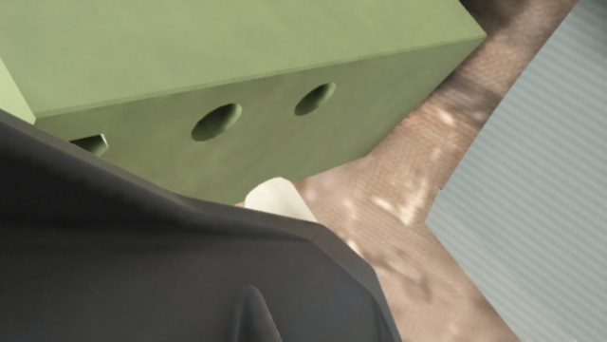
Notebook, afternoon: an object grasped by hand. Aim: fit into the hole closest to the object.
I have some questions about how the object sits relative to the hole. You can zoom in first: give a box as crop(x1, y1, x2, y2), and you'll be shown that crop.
crop(170, 70, 340, 240)
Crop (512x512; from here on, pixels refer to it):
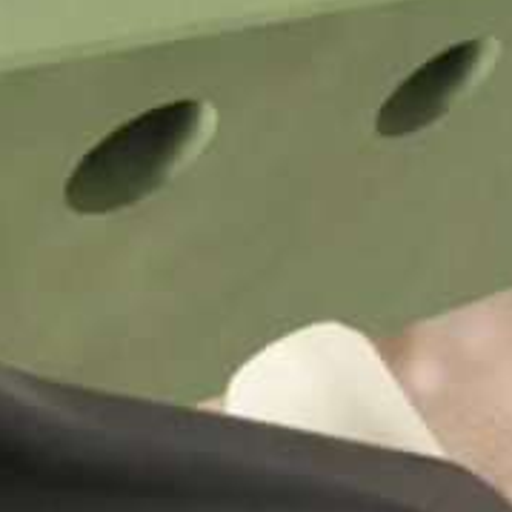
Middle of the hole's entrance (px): (141,158)
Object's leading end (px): (278,352)
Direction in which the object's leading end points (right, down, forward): [-0.54, -0.81, 0.22]
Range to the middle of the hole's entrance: 9.9 cm
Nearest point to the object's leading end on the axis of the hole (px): (268,348)
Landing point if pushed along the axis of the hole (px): (153,165)
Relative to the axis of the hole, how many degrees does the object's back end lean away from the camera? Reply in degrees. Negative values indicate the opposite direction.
2
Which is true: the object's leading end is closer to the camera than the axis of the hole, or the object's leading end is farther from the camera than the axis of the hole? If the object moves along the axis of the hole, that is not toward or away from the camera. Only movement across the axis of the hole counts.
Farther
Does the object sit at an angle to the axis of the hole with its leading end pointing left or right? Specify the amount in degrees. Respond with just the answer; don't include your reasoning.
Right, 1°
